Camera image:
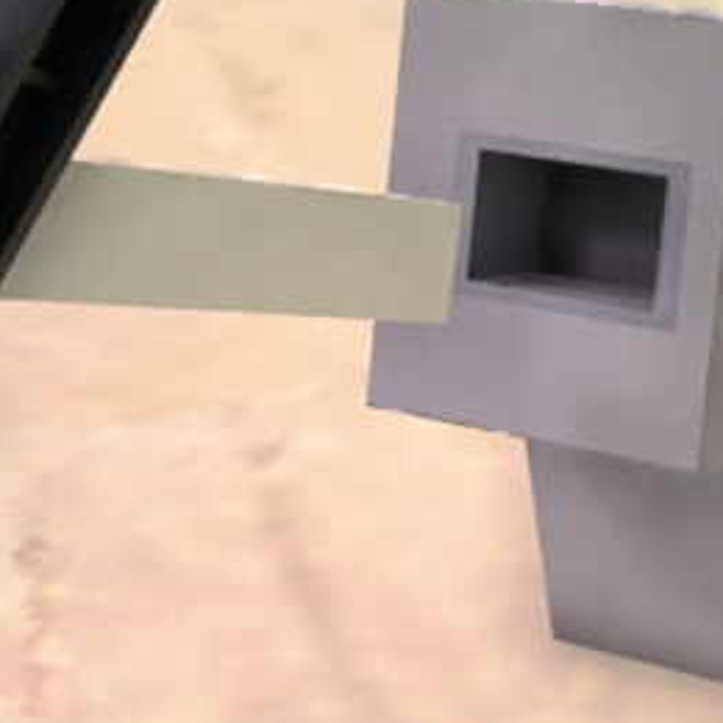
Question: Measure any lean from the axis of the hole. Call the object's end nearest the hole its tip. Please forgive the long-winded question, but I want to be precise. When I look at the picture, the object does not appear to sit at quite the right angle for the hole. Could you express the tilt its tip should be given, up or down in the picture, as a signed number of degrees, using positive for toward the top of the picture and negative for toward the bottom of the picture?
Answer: +7°
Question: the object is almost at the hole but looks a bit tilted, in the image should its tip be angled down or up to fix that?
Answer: its tip should be angled up.
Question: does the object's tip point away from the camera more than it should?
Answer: no
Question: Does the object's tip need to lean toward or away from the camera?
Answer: It needs to lean away from the camera.
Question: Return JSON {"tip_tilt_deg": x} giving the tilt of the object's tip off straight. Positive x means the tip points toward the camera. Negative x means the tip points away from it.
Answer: {"tip_tilt_deg": 7}
